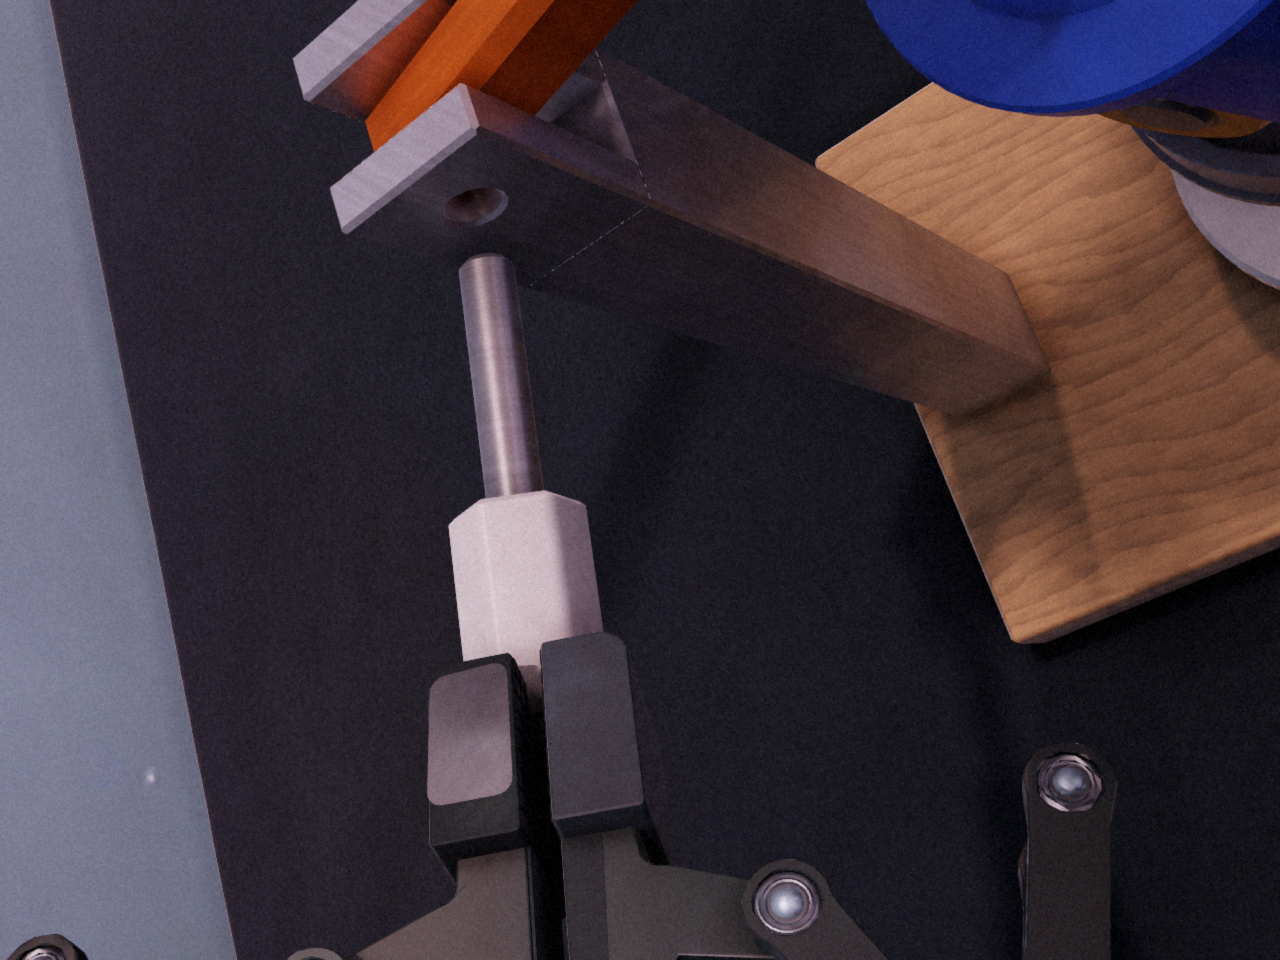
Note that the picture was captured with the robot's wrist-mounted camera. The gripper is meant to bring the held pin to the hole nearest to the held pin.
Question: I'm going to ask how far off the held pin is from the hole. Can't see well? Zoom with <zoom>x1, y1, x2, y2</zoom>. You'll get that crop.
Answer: <zoom>340, 90, 740, 490</zoom>
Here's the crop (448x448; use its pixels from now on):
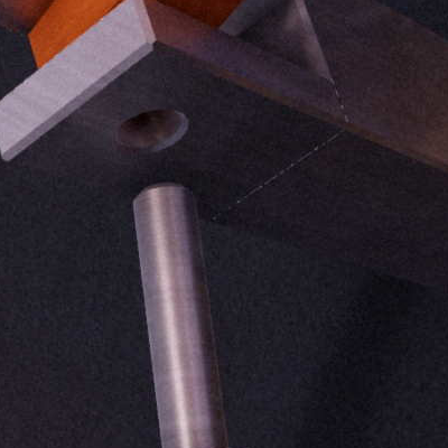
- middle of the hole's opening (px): [149, 131]
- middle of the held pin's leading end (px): [163, 192]
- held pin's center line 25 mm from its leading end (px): [194, 438]
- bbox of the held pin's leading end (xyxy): [132, 178, 194, 206]
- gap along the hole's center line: 3.6 mm
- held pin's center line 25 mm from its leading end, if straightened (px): [237, 427]
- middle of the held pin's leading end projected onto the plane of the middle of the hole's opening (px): [153, 160]
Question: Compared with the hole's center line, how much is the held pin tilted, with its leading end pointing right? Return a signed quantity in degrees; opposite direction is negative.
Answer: 9
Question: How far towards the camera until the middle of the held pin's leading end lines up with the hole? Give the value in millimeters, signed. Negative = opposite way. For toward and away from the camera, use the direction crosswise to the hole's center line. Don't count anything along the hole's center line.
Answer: 5.6
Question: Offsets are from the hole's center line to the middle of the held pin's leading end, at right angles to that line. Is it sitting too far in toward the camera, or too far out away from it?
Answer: Too far out away from it
